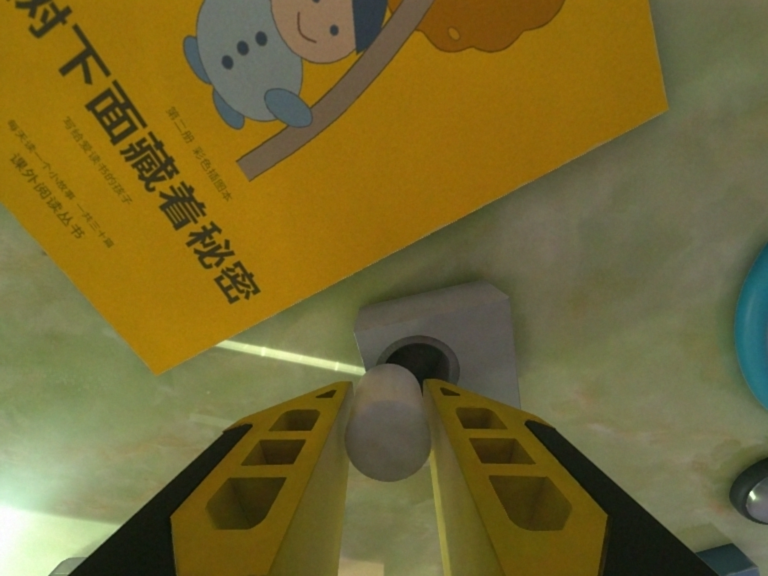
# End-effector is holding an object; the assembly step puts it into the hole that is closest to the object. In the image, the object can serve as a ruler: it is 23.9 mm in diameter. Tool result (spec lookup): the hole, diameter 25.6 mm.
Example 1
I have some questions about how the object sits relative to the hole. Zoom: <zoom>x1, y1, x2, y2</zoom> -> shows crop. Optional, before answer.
<zoom>300, 270, 520, 490</zoom>
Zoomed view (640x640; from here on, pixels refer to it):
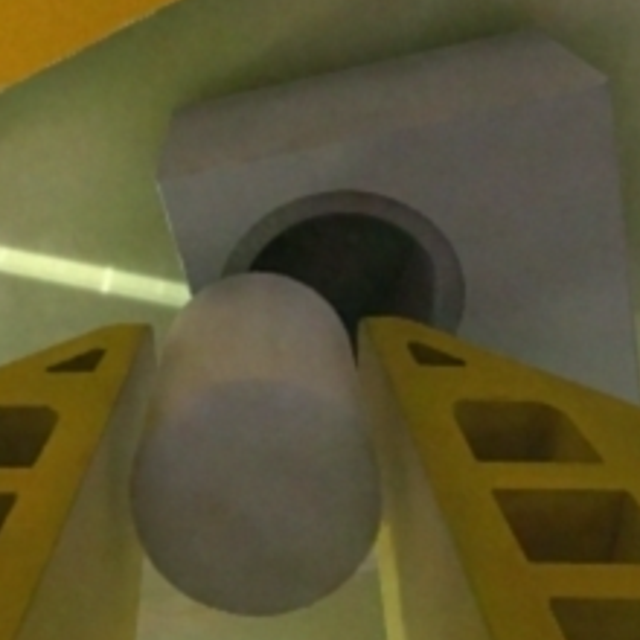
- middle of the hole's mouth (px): (341, 302)
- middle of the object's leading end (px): (256, 365)
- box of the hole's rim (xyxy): [241, 212, 441, 385]
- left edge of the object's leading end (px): (162, 374)
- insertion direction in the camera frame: [0.00, -0.28, 0.96]
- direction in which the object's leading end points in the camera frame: [0.02, -0.07, 1.00]
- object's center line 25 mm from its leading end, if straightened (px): (260, 546)
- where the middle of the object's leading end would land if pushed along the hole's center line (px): (256, 348)

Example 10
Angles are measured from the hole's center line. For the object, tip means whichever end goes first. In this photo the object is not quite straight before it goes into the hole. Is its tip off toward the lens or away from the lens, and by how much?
Away from the lens, 13°

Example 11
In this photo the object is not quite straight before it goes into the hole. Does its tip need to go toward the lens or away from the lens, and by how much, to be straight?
Toward the lens, 13°

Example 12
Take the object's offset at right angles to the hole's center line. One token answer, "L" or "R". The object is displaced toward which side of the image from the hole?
L

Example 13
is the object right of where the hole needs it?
no

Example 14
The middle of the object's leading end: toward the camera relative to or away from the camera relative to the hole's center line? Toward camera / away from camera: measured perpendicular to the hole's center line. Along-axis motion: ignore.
away

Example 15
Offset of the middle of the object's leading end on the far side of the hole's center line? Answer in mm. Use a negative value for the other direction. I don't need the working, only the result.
5.8
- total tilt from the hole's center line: 13°
